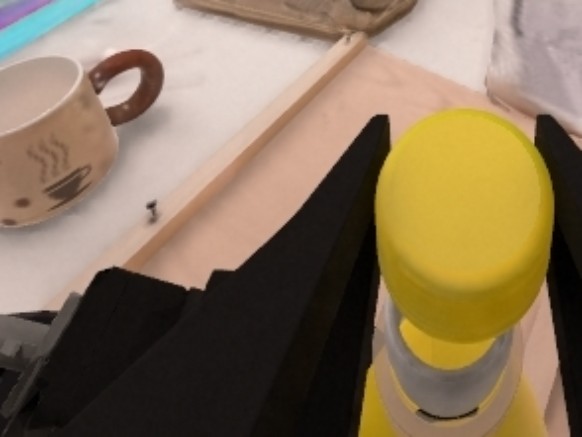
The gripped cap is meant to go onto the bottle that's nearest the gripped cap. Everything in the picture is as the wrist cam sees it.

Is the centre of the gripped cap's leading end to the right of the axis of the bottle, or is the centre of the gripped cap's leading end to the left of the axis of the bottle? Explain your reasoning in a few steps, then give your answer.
Lower end at [463, 235], bottle at [449, 298]
Gap along the axis ≈ 21.4 mm
Pushed straight on, it lands at [461, 298]
Its miss has a component of 12.5 px to the right
Scale that way ≈ 4.92 px/mm
Offset = 12.5 / 4.92 = 2.5 mm
Answer: right

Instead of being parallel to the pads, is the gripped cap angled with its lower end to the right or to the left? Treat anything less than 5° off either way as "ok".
ok

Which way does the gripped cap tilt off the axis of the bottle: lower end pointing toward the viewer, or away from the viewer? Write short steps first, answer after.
If it were straight, the gripped cap would be seen about 30° from end-on
It's seen about 23° from end-on
Its top leans 30 - 23 = 7° toward the viewer, so its lower end points away from the viewer
Answer: away

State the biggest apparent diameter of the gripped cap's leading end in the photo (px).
194 px

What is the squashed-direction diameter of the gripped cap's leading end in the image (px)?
169 px

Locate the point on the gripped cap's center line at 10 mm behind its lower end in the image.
[464, 207]

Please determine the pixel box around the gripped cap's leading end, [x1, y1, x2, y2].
[378, 152, 548, 345]

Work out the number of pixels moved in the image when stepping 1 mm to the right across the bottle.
4.9
